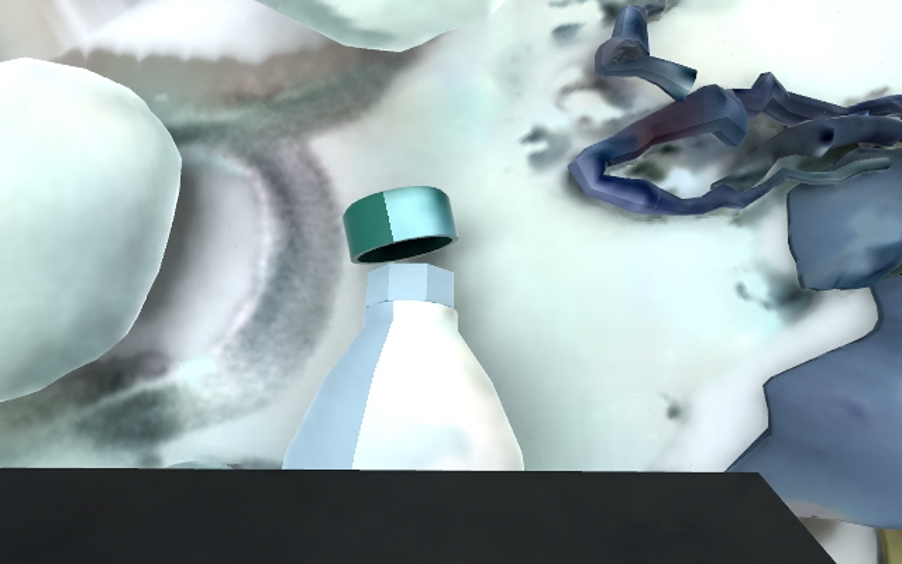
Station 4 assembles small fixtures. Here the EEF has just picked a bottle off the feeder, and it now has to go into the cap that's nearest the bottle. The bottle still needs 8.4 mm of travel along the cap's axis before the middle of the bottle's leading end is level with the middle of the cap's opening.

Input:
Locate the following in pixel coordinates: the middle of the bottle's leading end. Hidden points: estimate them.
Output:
(412, 278)
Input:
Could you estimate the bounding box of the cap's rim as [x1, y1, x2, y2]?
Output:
[357, 236, 452, 262]
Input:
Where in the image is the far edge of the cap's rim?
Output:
(407, 258)
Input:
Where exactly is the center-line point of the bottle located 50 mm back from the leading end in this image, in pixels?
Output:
(406, 443)
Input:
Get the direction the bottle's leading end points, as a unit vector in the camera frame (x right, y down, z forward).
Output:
[0.00, -0.95, 0.32]
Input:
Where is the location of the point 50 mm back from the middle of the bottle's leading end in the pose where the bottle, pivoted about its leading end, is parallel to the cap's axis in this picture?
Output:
(446, 433)
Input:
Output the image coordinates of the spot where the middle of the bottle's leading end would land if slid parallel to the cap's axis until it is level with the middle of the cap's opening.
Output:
(406, 253)
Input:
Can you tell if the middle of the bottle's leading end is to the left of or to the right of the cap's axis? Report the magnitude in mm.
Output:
Right, 0.1 mm
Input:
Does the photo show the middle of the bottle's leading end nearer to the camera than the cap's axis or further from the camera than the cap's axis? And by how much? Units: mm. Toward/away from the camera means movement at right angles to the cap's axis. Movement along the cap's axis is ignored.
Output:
Unclear from this view: probably between 4.0 mm nearer and 7.0 mm further. A closer look or another angle would help.
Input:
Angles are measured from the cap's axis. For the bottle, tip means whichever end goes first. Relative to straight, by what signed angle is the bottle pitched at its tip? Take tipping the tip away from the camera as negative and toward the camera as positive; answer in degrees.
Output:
-13°
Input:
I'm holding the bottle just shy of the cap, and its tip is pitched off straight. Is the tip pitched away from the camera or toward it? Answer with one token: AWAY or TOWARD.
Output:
AWAY
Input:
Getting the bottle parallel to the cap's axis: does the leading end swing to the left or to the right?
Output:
Left
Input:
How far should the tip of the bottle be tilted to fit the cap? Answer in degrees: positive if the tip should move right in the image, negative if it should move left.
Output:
-14°
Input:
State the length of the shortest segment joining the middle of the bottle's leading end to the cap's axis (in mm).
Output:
5.3 mm
